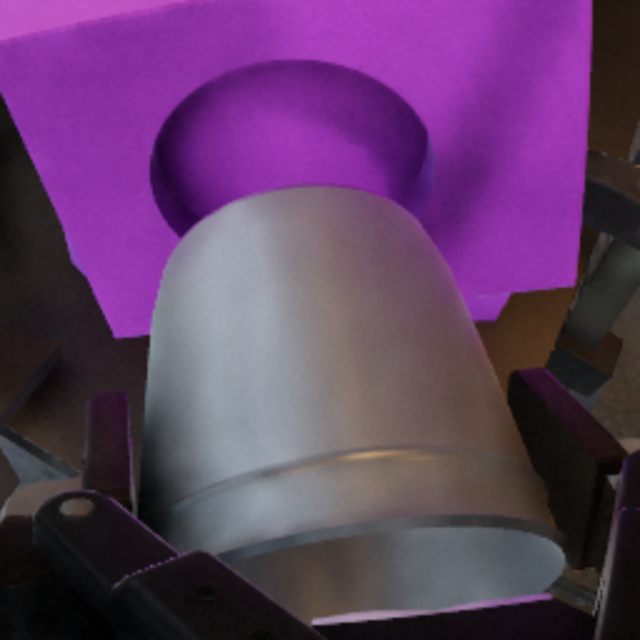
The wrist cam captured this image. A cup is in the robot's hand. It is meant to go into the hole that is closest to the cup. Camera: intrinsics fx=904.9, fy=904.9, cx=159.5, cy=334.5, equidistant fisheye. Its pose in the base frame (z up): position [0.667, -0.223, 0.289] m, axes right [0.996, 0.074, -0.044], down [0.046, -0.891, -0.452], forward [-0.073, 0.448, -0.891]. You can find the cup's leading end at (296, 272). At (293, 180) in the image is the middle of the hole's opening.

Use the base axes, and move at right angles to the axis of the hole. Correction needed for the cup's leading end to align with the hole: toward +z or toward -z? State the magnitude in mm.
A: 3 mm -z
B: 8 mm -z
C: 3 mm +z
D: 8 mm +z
C
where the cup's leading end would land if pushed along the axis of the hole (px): (294, 190)

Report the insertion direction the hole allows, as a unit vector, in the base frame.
[0.00, 0.97, -0.23]

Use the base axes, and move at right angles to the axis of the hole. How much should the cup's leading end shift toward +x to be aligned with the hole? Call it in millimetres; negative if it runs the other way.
0

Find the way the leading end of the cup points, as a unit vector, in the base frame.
[-0.13, 0.98, -0.12]

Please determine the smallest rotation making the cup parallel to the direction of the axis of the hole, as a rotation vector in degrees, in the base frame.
[-6, -2, -7]
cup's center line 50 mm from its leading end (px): (333, 491)

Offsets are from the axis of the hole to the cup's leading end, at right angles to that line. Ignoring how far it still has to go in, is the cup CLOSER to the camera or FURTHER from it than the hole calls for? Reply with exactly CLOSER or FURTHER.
FURTHER

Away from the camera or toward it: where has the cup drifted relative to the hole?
Away from it
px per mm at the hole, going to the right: 4.4

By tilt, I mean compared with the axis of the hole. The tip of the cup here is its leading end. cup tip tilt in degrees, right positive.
-7

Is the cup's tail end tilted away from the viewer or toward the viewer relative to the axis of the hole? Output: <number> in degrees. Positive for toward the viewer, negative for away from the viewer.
-7

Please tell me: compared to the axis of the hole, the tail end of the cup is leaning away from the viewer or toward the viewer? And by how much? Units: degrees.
away, 7°
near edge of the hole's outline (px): (287, 58)
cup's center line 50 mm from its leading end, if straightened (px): (300, 478)
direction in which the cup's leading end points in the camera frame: [-0.05, -0.83, 0.56]
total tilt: 10°
